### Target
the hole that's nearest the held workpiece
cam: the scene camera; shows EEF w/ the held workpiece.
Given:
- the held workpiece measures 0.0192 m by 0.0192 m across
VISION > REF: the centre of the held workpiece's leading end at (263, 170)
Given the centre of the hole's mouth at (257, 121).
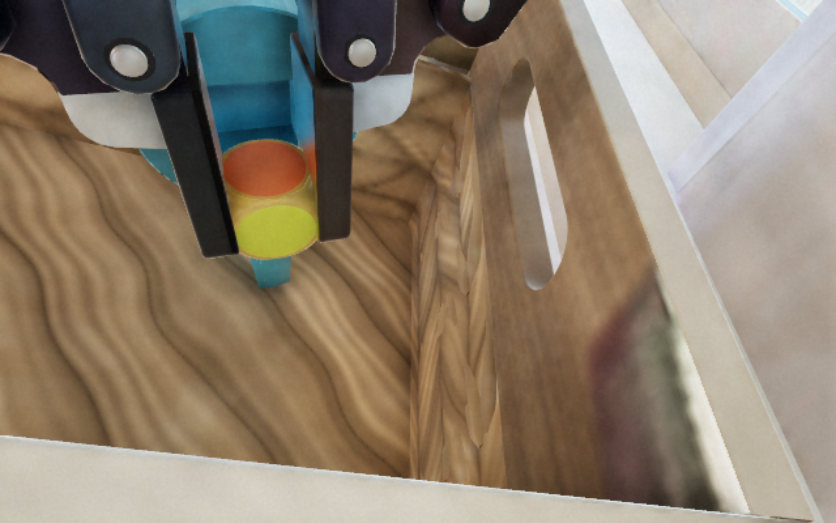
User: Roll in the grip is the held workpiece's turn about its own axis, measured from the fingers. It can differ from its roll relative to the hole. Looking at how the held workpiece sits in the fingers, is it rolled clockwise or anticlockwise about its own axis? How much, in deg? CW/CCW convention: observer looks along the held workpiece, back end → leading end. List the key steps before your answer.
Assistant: Across its leading end, its midline runs from (218, 175) to (304, 165)
Square in the fingers, that would run from (218, 175) to (304, 165)
So it's rolled about 0°
=> 0°

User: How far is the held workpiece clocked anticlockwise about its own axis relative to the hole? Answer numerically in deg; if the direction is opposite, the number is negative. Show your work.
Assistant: Across its leading end, its midline runs from (218, 175) to (304, 165)
Matched to the hole, that would run from (218, 174) to (304, 166)
So it's rolled about 1° anticlockwise
=> 1

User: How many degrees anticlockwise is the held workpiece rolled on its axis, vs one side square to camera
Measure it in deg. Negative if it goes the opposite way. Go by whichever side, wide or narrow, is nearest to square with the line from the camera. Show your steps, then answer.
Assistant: Across its leading end, its midline runs from (218, 175) to (304, 165)
Square to the camera, that would run from (219, 177) to (304, 163)
So it's rolled about 4° clockwise
=> -4

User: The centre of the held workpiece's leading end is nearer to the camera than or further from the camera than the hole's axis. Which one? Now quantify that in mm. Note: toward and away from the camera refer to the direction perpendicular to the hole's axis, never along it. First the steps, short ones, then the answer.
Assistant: Leading end at (263, 170), hole at (257, 121)
Gap along the axis ≈ 18.9 mm
Pushed straight in, it lands at (247, 120)
Its miss has a component of 3.7 px nearer to the camera
Scale that way ≈ 3.35 px/mm
Offset = 3.7 / 3.35 = 1.1 mm
=> nearer, 1.1 mm

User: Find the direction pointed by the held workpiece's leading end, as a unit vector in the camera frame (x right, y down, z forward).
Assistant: [-0.32, -0.78, 0.53]

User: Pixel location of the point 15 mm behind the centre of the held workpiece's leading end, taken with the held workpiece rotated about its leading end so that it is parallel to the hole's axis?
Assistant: (277, 217)
